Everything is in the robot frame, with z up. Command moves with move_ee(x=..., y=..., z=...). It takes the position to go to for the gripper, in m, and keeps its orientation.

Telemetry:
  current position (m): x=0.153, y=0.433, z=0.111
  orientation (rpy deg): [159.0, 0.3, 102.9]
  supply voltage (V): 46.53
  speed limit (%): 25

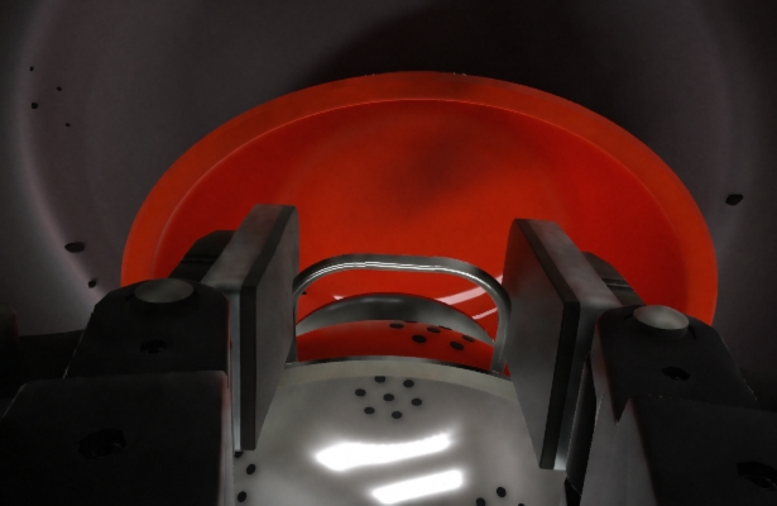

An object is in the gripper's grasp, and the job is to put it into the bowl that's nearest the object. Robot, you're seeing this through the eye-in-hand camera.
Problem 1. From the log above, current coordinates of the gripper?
x=0.153, y=0.433, z=0.111
